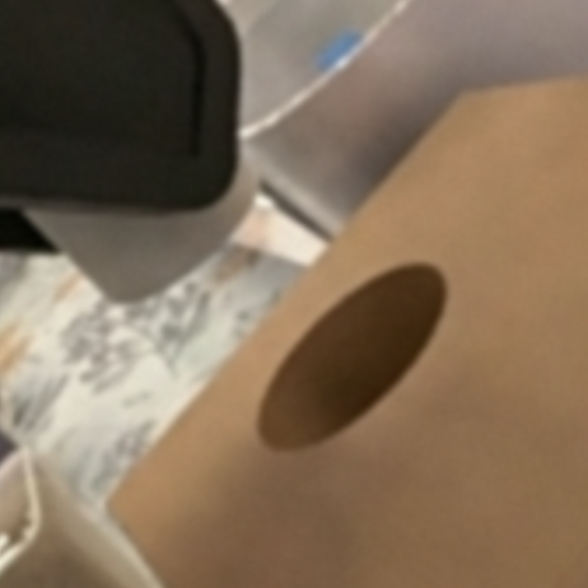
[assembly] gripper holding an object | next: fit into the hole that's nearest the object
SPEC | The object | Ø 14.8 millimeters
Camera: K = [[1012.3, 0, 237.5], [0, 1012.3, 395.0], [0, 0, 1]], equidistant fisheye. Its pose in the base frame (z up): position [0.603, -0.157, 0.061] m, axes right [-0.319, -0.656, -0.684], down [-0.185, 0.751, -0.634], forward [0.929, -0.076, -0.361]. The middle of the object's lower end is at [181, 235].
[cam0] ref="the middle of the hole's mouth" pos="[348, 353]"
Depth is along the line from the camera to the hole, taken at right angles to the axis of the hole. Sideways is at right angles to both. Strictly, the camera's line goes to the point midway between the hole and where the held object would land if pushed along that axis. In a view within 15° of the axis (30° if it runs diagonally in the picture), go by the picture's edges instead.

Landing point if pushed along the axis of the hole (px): [330, 381]
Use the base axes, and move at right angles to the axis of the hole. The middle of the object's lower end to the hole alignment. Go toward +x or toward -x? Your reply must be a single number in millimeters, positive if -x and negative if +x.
-0.9
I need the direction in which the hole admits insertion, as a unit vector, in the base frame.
[0.00, 0.00, -1.00]
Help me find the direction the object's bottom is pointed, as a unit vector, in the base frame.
[0.15, 0.06, -0.99]
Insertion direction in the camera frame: [0.68, 0.63, 0.36]
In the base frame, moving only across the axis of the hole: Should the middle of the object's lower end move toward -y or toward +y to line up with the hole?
-y
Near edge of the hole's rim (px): [389, 392]
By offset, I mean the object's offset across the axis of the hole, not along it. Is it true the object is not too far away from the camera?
Yes
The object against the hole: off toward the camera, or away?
toward the camera
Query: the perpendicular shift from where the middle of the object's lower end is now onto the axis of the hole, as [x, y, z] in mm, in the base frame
[0.9, -2.8, 0.0]
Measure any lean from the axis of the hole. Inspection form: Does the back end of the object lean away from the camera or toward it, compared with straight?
The back end leans 7.7° toward the camera.
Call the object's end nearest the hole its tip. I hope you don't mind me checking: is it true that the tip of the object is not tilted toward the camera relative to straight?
Yes
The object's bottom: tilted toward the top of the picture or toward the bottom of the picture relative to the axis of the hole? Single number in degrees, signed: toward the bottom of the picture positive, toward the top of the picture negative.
5.0
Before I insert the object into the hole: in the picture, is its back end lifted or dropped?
Lifted
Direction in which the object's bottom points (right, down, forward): [0.59, 0.65, 0.49]
